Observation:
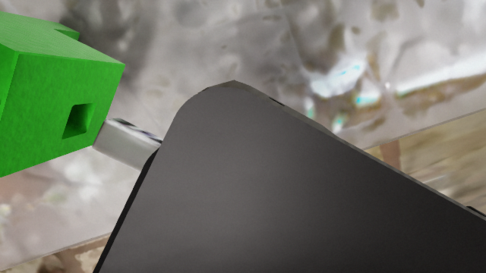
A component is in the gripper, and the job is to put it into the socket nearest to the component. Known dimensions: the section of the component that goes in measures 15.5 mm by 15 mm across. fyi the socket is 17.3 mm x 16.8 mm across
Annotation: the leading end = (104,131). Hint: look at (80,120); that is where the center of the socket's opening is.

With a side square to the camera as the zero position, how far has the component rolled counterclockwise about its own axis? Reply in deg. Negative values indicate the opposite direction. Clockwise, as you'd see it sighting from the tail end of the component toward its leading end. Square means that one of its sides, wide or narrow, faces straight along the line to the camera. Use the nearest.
15.8

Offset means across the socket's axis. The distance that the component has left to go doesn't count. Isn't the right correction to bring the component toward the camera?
No

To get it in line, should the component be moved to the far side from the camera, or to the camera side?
To the far side from the camera, 2.8 mm.
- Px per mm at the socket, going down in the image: 2.2
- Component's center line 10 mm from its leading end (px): (125,141)

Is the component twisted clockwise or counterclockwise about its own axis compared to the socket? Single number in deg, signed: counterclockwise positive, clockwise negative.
-7.5
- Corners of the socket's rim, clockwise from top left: (72,105), (97,102), (86,132), (60,139)
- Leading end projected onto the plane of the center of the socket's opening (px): (77,118)
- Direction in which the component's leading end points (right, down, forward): [-0.89, -0.45, -0.11]

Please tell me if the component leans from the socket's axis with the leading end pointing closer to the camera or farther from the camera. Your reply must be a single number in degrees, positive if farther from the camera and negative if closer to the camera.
-6.6

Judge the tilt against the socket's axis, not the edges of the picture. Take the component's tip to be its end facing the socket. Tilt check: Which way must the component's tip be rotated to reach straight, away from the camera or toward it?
The tip must be rotated 6.6° away from the camera.
